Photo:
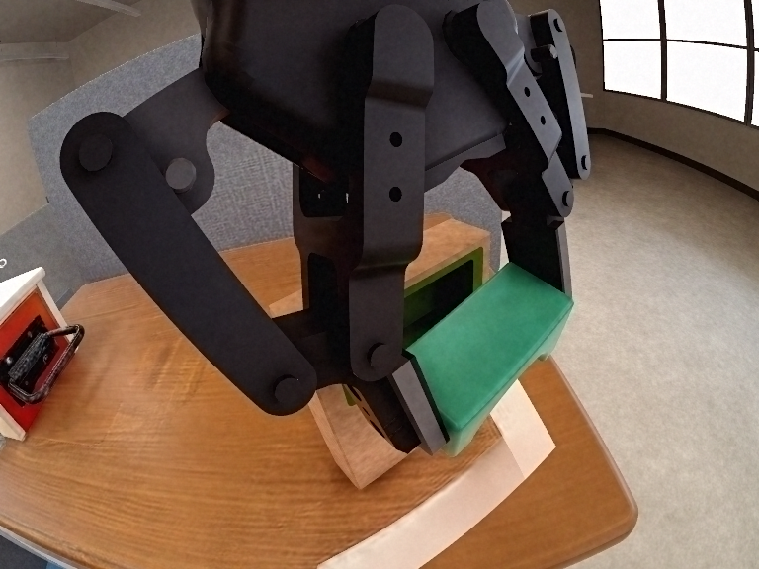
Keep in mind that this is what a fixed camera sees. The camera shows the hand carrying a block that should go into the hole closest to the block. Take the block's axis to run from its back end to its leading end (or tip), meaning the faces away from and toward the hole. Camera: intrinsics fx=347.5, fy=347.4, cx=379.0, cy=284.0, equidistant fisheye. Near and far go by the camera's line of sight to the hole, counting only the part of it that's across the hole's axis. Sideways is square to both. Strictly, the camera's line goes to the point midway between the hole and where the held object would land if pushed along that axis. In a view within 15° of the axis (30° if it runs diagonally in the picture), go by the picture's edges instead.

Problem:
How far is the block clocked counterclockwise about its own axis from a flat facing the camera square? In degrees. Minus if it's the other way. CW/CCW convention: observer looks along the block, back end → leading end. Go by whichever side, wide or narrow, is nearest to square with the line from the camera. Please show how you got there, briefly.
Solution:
Across its leading end, its midline runs from (389, 386) to (504, 285)
Square to the camera, that would run from (401, 397) to (503, 264)
So it's rolled about 29° clockwise
Final answer: -29

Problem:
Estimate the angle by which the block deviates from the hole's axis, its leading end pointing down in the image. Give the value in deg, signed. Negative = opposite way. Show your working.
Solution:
Leading end at (453, 331)
20 mm back along its center line: (497, 365)
If it were straight, that would be at (498, 359)
The difference has a component of 5.6 px down in the image
At about 3.1 px/mm, that's 5.6 / 3.1 = 1.8 mm
Its back end leans asin(1.8 / 20) = 5° that way, so its leading end points up in the image
Final answer: -5

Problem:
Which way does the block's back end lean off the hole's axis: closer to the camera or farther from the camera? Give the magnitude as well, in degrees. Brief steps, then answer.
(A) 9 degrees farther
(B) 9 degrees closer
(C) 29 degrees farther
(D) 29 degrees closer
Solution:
If it were straight, the block would be seen about 59° from end-on
It's seen about 68° from end-on
Its back end leans 68 - 59 = 9° farther from the camera, so its leading end points closer to the camera
Final answer: A

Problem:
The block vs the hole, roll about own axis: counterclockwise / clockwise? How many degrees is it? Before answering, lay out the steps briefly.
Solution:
Across its leading end, its midline runs from (389, 386) to (504, 285)
Matched to the hole, that would run from (388, 379) to (502, 293)
So it's rolled about 9° counterclockwise
Final answer: counterclockwise, 9 degrees
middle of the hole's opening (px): (420, 324)
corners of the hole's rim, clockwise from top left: (345, 331), (473, 257), (472, 318), (361, 394)
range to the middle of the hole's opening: 13.2 cm
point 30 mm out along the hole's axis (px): (482, 363)
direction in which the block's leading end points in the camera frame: [-0.64, -0.50, 0.59]
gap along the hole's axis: 14.8 mm
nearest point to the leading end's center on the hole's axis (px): (449, 342)
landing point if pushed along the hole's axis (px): (424, 314)
